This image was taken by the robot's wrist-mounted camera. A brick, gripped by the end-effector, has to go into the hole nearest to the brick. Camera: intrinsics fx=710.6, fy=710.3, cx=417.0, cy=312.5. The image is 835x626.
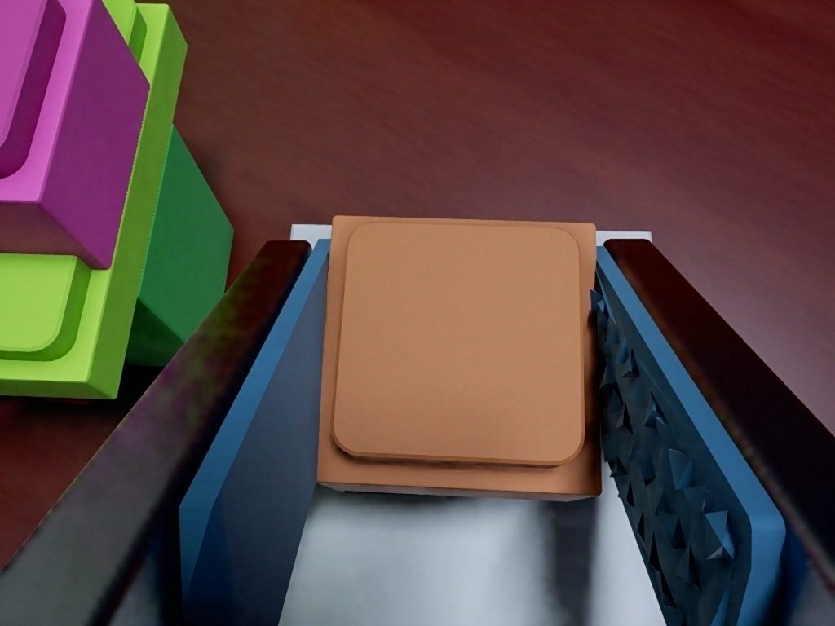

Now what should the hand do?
Tilt the brick's top 5° farther from the camera, pivoting on its lower end. Move the brick 2.3 mm farther from the camera. Then guide it straight in.
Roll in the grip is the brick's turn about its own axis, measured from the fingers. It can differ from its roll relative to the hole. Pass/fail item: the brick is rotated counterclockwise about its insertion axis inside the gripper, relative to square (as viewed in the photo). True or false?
False
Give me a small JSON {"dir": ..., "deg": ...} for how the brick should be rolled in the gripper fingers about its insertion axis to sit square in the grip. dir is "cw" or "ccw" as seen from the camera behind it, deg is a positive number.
{"dir": "ccw", "deg": 2}
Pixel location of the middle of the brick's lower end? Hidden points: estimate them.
(456, 379)
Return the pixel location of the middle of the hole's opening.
(457, 376)
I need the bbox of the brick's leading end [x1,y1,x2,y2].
[334, 268, 572, 501]
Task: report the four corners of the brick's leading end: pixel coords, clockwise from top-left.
(351, 268), (569, 276), (572, 501), (334, 490)
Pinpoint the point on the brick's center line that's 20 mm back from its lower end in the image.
(458, 344)
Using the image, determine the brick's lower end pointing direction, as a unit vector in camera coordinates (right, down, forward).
[0.04, 0.29, 0.96]
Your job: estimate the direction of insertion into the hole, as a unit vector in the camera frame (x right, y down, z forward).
[0.03, 0.36, 0.93]
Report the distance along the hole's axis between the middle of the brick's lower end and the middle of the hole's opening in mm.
6.6 mm
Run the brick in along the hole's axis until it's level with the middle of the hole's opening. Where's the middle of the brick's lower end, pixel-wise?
(455, 391)
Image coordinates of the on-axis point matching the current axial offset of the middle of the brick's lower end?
(458, 363)
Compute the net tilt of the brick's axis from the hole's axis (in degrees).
5°
